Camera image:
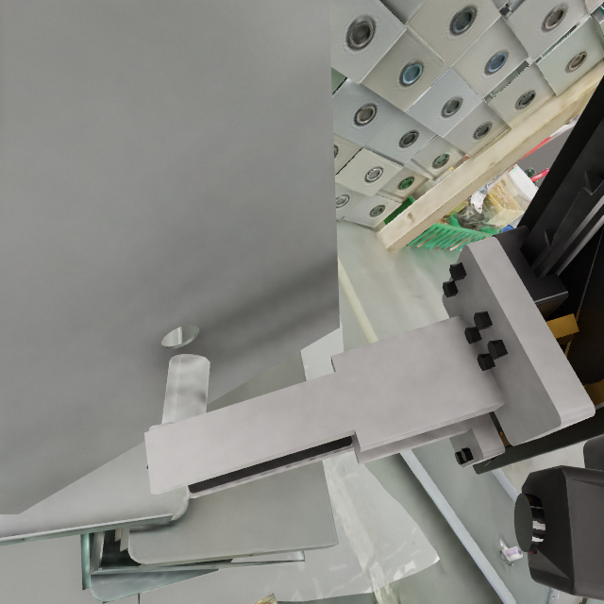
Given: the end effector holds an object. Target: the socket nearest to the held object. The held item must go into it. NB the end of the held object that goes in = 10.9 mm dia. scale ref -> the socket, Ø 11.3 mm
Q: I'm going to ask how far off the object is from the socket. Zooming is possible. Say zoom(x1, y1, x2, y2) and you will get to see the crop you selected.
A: zoom(100, 270, 260, 430)
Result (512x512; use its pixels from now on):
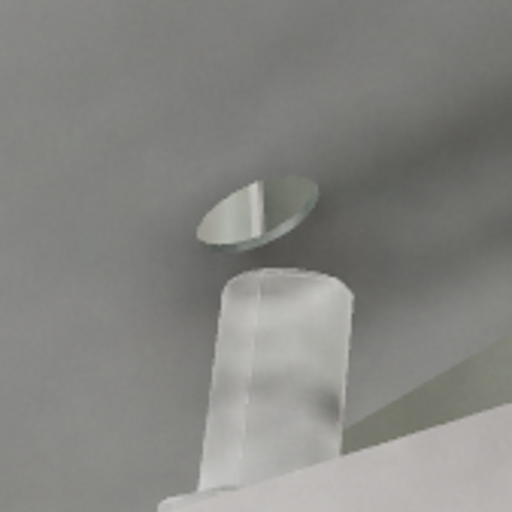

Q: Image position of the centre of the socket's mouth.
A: (258, 214)

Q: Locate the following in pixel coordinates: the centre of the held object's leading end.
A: (289, 286)

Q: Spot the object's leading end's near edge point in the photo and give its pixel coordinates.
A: (277, 266)

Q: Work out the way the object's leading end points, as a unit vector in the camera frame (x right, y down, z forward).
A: [-0.01, -0.90, 0.44]

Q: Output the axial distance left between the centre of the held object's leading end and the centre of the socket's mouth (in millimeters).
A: 8.0 mm

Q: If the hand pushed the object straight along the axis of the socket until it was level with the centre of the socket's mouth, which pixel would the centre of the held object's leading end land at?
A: (254, 214)

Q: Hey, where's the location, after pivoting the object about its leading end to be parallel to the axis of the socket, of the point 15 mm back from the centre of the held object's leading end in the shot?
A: (361, 434)

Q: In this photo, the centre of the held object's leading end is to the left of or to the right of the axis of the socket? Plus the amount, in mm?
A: Left, 0.3 mm

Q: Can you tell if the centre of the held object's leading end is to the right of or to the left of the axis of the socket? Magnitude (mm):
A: Left, 0.3 mm

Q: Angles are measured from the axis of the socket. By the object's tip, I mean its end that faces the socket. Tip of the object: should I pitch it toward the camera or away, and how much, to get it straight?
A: Away, 4°

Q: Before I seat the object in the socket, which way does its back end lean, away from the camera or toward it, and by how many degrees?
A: Away from the camera, by 4 degrees.

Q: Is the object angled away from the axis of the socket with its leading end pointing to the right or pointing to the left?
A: Right

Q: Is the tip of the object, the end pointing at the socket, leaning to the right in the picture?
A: Yes

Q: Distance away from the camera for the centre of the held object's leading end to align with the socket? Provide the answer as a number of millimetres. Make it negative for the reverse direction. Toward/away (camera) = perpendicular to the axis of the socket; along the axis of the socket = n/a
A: 0.2
